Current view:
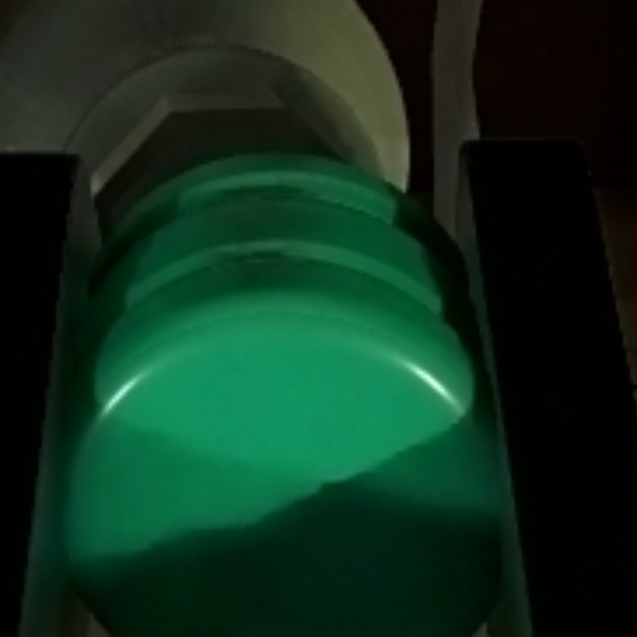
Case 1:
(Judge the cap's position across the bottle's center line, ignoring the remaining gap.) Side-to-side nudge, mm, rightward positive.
-2.5 mm
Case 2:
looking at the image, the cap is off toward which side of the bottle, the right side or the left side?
the right side
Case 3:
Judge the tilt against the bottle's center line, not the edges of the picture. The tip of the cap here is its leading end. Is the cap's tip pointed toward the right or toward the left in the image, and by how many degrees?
Toward the right, 5°
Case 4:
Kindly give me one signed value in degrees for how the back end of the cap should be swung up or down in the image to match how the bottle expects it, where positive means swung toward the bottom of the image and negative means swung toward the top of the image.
-21°
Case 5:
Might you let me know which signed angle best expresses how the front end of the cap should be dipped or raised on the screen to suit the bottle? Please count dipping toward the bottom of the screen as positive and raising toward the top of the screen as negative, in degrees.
+21°
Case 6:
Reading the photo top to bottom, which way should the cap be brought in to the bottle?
Toward the top
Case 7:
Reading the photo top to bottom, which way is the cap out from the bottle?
Toward the bottom
